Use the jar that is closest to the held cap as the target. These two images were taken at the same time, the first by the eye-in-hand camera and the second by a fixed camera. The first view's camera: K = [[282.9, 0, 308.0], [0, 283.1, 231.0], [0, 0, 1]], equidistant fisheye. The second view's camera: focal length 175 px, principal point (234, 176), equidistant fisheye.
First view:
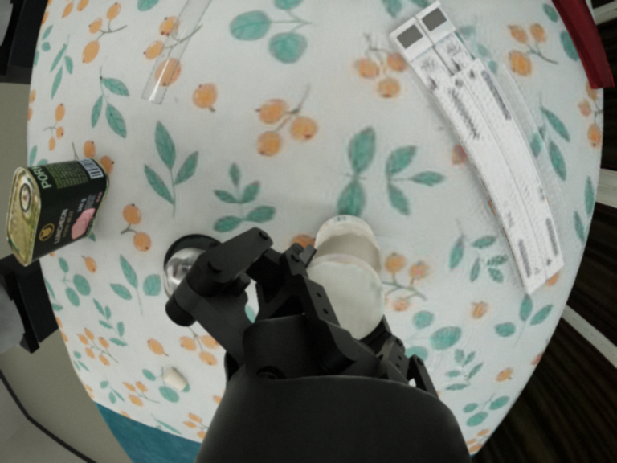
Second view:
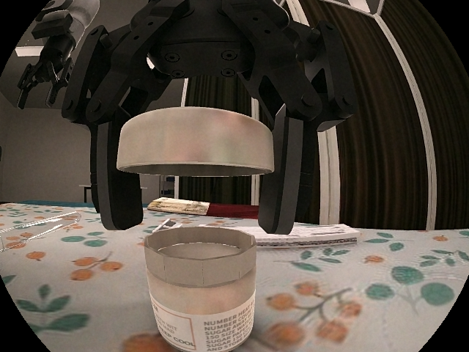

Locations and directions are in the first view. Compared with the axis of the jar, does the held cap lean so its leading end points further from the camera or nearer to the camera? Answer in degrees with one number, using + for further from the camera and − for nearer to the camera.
0
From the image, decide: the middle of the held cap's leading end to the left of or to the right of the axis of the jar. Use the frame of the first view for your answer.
left
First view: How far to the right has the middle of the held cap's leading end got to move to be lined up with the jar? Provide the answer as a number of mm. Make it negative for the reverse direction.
9
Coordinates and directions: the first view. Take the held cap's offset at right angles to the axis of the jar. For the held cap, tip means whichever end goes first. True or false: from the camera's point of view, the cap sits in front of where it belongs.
False
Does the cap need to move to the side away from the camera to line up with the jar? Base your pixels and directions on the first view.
No
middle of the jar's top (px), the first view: (348, 265)
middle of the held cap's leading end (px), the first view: (336, 296)
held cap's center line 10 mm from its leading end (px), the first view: (337, 305)
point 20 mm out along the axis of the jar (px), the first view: (349, 278)
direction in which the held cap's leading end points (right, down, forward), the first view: [0.09, -0.28, 0.96]
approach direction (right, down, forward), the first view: [0.08, -0.27, 0.96]
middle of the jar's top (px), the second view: (199, 238)
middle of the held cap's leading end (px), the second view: (195, 172)
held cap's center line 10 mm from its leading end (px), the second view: (196, 145)
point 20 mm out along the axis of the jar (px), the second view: (199, 191)
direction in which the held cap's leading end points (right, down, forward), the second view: [0.00, 1.00, -0.06]
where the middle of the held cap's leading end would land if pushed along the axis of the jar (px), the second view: (195, 246)
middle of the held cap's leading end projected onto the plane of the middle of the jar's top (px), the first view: (336, 277)
